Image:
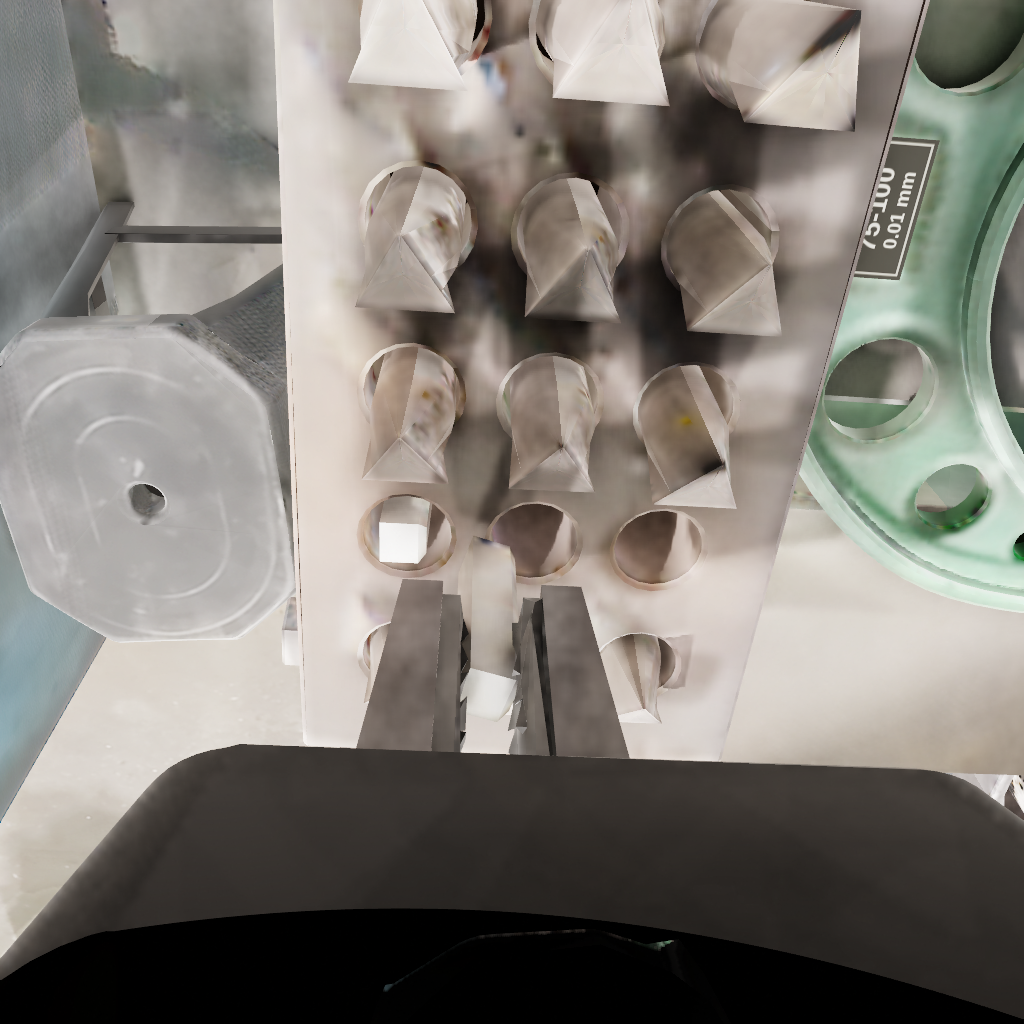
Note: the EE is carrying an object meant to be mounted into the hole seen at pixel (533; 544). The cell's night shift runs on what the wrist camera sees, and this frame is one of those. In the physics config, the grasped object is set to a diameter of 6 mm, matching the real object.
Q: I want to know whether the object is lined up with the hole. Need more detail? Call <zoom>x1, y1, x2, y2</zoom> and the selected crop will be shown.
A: <zoom>400, 440, 720, 760</zoom>
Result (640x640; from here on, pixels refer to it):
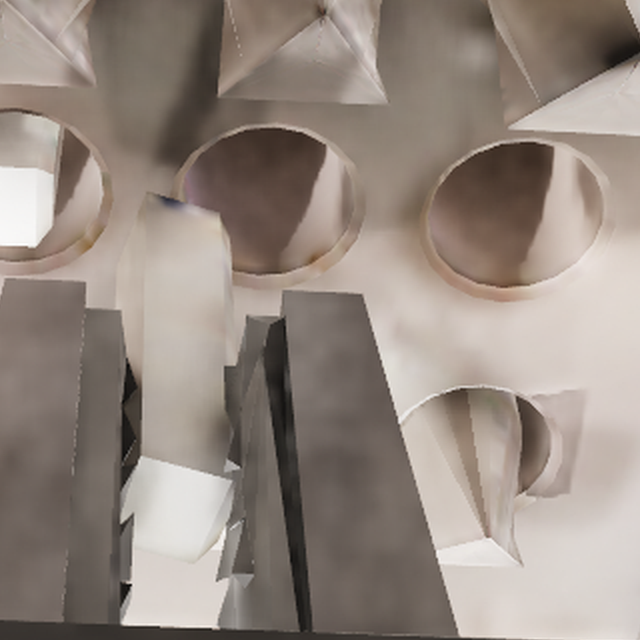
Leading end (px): [175, 241]
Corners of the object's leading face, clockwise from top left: [146, 191], [234, 217], [203, 290], [117, 265]
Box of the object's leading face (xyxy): [117, 191, 234, 290]
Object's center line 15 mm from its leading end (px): [176, 379]
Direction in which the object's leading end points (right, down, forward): [-0.02, -0.49, 0.87]
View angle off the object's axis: 32°
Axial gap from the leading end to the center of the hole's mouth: 4 mm
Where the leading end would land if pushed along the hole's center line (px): [176, 209]

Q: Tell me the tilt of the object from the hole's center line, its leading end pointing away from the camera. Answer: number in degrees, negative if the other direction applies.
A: 1

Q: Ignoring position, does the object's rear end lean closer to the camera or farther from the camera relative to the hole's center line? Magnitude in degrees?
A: 1° closer

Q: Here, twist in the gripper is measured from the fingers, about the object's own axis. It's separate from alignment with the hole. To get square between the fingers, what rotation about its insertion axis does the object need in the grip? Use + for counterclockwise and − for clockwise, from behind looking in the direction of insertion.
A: 16°

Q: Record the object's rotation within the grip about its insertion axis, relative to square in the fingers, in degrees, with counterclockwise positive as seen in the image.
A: -16°

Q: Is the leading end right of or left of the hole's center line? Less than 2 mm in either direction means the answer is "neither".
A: Left

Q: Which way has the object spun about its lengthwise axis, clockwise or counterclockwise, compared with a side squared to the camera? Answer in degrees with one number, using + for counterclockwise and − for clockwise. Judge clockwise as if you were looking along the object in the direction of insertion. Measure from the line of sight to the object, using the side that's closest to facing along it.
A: -19
